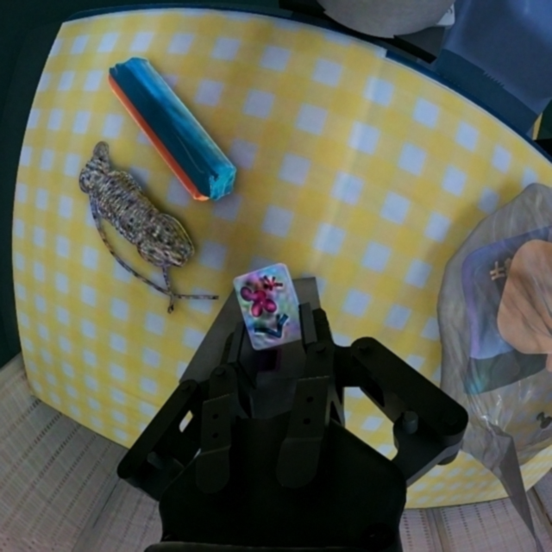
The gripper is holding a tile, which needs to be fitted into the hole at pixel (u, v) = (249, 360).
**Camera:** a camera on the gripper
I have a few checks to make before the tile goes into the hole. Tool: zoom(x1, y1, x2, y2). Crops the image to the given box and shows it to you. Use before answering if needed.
zoom(200, 260, 420, 480)
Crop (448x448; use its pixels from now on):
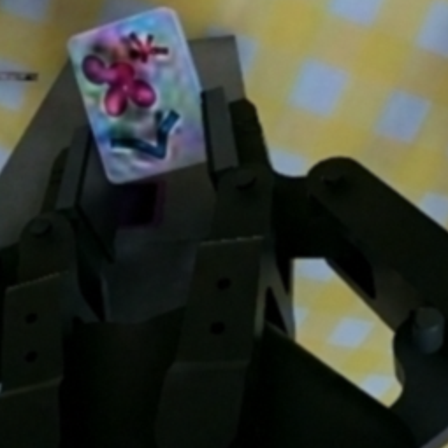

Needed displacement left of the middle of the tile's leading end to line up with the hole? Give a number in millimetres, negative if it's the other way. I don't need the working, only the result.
20.5

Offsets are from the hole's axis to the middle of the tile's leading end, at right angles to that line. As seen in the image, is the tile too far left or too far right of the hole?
Too far right

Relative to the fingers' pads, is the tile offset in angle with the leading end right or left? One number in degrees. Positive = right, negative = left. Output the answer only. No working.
0

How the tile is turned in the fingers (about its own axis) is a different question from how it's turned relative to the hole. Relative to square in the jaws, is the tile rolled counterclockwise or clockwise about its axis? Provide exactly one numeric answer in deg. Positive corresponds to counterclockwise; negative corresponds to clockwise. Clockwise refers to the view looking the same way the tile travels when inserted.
3

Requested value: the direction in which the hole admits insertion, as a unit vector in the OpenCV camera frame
[0.13, 0.95, 0.30]

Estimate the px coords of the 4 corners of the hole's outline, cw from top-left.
(57, 188), (158, 182), (152, 224), (40, 228)

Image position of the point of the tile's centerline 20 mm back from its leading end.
(147, 98)

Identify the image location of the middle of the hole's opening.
(101, 205)

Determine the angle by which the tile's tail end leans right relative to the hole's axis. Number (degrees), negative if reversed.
-7

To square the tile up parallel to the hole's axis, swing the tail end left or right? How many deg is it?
Right, 7 degrees

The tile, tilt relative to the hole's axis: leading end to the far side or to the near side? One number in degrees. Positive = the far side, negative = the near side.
-20

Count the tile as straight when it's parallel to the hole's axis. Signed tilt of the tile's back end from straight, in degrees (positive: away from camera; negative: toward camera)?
+20°

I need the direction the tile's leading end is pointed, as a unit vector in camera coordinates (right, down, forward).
[0.28, 0.96, -0.03]

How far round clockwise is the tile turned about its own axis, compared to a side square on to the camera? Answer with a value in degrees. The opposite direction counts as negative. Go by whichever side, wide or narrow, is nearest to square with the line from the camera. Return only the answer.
9

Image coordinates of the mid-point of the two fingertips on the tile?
(159, 144)

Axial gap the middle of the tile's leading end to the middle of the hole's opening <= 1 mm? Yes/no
No

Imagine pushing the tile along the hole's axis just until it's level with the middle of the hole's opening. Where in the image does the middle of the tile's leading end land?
(171, 192)

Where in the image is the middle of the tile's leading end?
(167, 165)

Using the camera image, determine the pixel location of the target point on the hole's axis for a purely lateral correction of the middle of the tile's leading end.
(95, 178)

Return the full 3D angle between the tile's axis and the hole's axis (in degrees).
21 degrees

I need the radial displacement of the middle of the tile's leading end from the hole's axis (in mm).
20.6 mm
